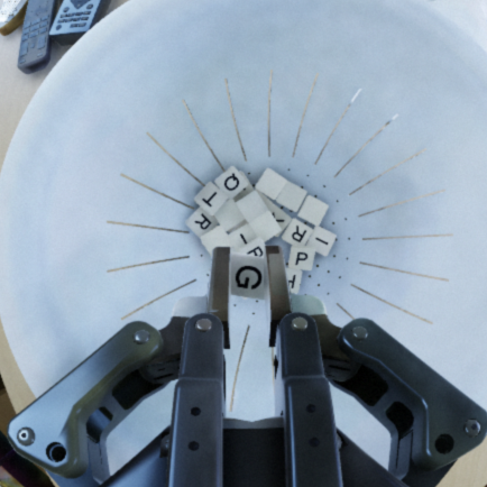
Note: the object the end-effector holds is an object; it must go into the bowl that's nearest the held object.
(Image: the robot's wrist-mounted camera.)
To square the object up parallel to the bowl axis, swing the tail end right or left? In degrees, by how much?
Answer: Unclear from this view: probably between 17 degrees left and 13 degrees right. A closer look or another angle would help.
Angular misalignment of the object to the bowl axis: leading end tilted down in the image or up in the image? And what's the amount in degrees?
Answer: Hard to tell from this view: somewhere between 16 degrees up and 14 degrees down. A closer look or another angle would help.
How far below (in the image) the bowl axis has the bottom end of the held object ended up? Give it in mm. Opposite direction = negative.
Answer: +11
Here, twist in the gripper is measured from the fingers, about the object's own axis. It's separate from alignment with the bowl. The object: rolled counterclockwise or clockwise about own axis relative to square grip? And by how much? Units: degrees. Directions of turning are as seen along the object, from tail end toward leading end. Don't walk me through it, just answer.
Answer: clockwise, 11 degrees
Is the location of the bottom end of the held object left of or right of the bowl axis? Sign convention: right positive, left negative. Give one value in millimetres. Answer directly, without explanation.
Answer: -25
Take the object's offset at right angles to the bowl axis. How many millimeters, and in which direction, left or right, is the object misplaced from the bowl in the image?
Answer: 25 mm, left
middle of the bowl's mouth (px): [293, 247]
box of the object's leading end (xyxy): [223, 251, 273, 298]
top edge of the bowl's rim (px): [286, 65]
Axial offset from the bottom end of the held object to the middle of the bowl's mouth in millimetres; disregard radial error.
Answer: Can't tell exactly when looking along the axis: probably 14 to 32 mm. A side view would settle it.
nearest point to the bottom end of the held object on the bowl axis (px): [301, 249]
